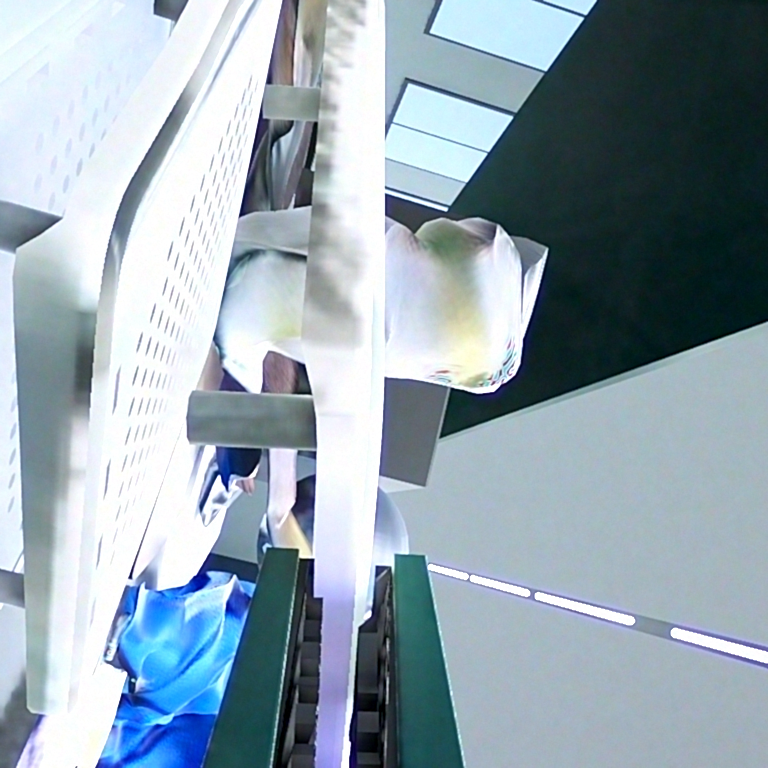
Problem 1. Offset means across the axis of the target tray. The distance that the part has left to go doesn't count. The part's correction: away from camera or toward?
Away from the camera.
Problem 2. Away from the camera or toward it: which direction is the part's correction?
Away from the camera.
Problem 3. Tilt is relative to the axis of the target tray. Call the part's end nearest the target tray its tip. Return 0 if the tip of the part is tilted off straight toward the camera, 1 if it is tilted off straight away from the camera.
1
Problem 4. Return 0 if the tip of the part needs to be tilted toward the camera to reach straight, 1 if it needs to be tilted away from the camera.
0
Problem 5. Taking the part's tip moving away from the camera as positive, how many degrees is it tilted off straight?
5°
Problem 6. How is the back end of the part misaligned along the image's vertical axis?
Tilted up
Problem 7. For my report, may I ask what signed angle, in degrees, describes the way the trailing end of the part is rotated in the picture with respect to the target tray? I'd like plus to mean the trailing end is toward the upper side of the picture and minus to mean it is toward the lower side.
+12°
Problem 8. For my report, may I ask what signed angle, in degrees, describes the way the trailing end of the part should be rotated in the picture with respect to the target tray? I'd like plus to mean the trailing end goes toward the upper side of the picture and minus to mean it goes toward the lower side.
-12°
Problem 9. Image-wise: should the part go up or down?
Up
